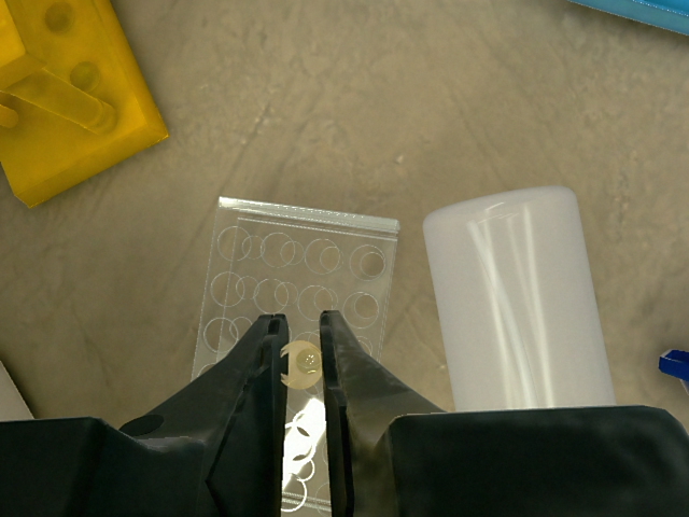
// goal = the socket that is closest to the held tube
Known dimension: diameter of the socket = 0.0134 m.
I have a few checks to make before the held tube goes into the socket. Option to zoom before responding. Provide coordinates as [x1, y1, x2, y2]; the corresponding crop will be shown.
[240, 320, 350, 430]
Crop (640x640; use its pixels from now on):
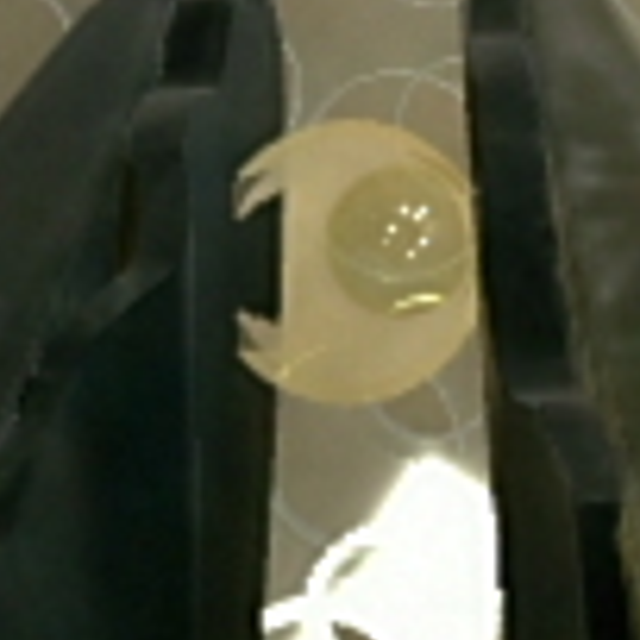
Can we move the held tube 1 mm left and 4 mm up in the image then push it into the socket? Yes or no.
No. Swing the held tube's rear end 9 degrees left and 8 degrees down in the image, pivoting on its leading end. Then make that move, and slide it straight in.
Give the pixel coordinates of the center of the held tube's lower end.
(402, 238)
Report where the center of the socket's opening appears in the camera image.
(397, 175)
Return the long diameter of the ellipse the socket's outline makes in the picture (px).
203
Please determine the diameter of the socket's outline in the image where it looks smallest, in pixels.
195
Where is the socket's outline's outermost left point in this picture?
(298, 173)
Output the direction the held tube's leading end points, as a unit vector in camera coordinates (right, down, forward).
[-0.03, 0.18, 0.98]
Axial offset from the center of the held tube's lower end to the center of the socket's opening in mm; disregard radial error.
Unclear when looking along the axis: roughly 0 to 20 mm. A side view would settle it.
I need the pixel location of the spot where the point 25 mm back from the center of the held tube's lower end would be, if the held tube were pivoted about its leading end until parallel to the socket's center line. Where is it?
(321, 305)
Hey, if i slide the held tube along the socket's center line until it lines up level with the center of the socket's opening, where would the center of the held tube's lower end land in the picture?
(409, 233)
